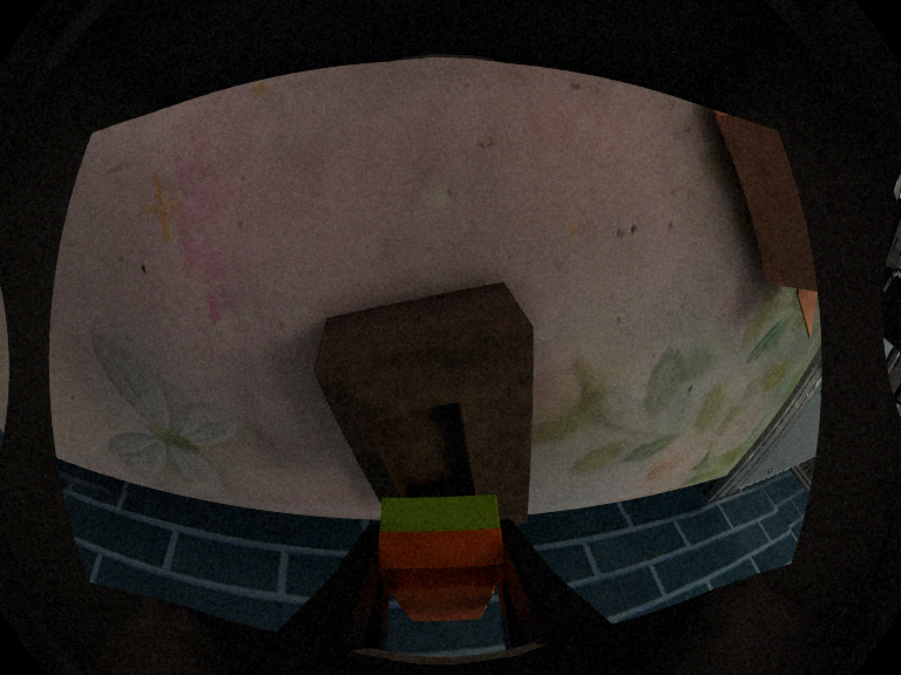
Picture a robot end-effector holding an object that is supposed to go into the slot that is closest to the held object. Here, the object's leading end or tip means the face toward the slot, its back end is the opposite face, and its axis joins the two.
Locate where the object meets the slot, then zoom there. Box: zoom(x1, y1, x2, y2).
zoom(260, 360, 560, 660)
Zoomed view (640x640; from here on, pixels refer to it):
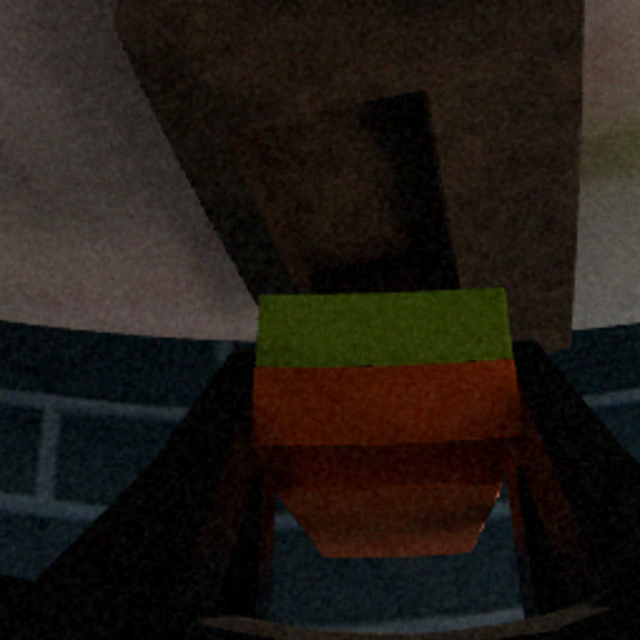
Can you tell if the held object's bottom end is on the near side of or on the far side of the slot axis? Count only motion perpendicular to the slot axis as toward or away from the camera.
Far side
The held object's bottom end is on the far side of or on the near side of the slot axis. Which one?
Far side
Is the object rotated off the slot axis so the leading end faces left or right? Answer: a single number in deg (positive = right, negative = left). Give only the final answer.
+7
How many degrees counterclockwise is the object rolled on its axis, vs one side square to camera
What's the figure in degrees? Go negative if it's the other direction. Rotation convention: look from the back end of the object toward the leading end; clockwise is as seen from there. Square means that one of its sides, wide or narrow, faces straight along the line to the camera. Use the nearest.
+1
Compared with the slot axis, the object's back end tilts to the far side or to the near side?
Far side
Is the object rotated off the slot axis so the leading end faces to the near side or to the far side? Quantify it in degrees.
Near side, 4 deg
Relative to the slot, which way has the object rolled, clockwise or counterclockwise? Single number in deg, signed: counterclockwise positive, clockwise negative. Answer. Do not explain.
-7
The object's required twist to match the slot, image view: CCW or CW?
CCW
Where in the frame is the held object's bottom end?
(388, 381)
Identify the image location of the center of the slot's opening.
(361, 230)
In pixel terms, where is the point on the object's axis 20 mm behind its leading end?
(392, 500)
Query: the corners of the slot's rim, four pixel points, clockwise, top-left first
(223, 128), (427, 88), (462, 298), (315, 326)
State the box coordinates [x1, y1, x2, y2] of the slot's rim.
[223, 88, 462, 326]
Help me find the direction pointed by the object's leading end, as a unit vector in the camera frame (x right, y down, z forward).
[-0.04, -0.60, 0.80]
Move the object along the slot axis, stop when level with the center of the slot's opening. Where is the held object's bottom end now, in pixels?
(364, 235)
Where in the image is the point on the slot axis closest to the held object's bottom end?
(384, 377)
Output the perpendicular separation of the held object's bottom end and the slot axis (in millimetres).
1.7 mm
